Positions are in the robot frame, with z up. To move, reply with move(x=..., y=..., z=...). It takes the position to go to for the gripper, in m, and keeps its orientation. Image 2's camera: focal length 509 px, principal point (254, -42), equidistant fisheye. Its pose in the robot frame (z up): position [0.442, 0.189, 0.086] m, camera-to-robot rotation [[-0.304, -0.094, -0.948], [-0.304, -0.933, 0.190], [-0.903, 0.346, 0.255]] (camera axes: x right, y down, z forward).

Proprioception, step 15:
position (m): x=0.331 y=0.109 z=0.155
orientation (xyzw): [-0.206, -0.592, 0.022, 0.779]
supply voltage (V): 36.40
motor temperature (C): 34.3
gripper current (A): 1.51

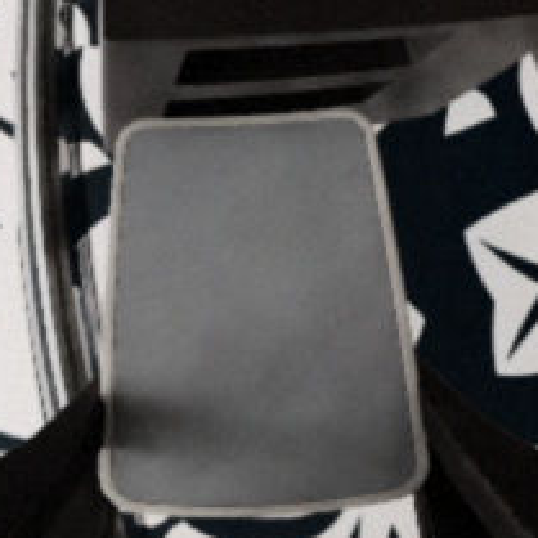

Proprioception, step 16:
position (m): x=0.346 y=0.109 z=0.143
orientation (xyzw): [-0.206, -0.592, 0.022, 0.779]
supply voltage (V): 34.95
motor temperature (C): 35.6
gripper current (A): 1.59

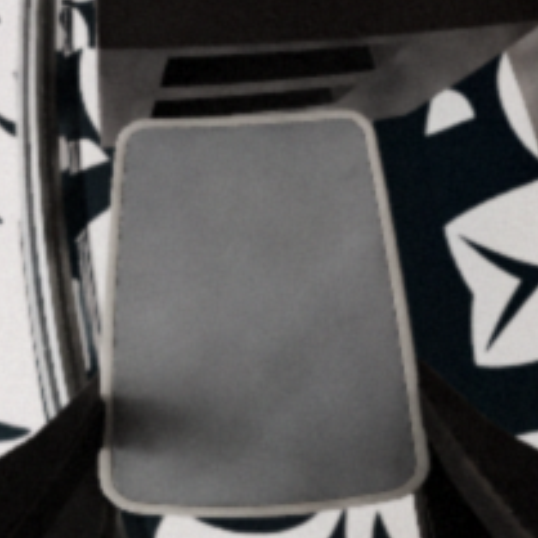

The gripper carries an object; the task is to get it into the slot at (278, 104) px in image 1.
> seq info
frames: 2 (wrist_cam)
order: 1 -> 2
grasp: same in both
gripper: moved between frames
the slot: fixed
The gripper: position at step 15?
x=0.331 y=0.109 z=0.155

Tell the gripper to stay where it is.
move(x=0.346, y=0.109, z=0.143)

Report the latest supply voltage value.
34.95 V
